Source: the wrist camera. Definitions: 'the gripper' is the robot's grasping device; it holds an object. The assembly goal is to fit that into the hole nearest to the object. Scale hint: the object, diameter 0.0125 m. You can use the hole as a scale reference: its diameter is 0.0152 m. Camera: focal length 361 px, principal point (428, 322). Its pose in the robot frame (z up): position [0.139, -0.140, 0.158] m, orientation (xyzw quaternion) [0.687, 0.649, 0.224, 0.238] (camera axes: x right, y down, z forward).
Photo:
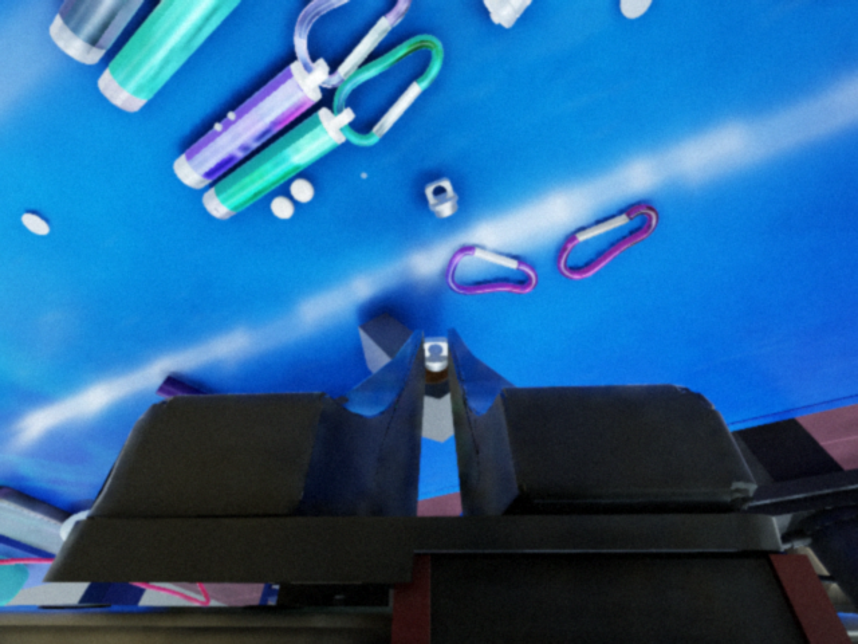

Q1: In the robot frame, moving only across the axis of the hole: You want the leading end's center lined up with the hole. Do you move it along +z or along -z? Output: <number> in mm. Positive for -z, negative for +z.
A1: 0

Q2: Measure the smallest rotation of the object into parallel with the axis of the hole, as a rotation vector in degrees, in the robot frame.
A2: [0, 5, 0]

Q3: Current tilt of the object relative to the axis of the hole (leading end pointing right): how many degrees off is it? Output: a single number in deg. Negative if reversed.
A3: -1

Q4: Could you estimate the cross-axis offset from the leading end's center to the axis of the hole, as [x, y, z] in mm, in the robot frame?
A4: [0.0, -1.6, 0.1]

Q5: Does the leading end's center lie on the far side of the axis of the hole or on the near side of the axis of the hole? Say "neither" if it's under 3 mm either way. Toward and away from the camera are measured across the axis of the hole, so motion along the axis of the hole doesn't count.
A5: neither

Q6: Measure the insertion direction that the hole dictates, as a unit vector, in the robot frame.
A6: [1.00, 0.00, 0.00]

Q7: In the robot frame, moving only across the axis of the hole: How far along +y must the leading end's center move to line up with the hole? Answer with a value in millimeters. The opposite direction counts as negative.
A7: -2

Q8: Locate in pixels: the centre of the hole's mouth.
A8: (432, 369)

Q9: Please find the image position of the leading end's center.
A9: (436, 364)

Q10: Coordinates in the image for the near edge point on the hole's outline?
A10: (433, 382)

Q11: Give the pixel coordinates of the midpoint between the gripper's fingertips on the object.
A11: (434, 325)

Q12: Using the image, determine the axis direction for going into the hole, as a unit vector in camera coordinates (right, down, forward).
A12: [0.06, 0.78, 0.62]

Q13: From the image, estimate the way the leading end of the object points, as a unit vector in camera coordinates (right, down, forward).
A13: [0.05, 0.83, 0.55]

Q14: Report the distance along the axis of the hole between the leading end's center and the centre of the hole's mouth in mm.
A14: 3 mm

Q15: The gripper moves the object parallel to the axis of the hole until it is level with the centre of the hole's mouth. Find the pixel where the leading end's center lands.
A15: (436, 369)
